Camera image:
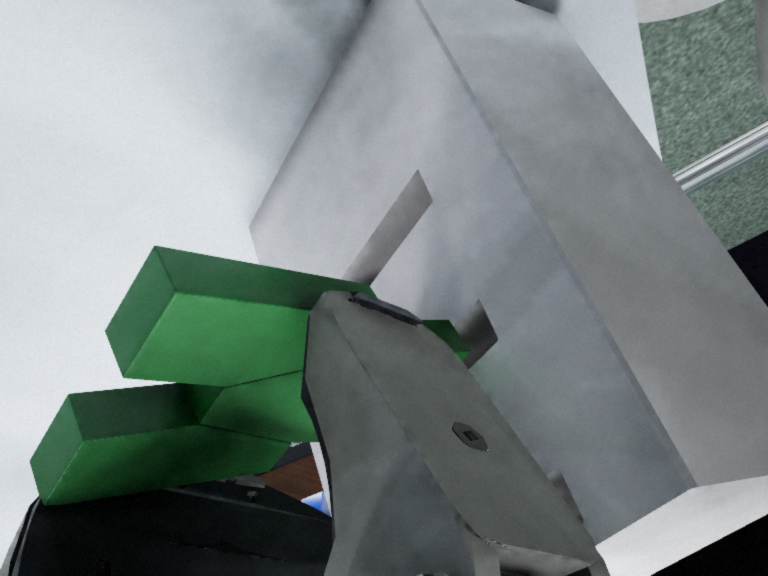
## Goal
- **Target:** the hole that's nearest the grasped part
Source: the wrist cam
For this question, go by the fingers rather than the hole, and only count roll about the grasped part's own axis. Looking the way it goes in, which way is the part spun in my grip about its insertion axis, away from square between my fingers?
Counterclockwise

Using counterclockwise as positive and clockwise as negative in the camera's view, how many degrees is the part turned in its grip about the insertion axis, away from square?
+9°

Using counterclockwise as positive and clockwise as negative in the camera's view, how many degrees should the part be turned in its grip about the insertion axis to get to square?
-9°

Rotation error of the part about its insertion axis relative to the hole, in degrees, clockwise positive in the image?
-8

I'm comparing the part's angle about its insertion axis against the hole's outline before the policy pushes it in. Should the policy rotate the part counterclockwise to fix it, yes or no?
No.

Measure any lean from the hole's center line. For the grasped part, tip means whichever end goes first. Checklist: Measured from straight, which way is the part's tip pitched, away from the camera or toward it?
The tip is pitched 13° away from the camera.
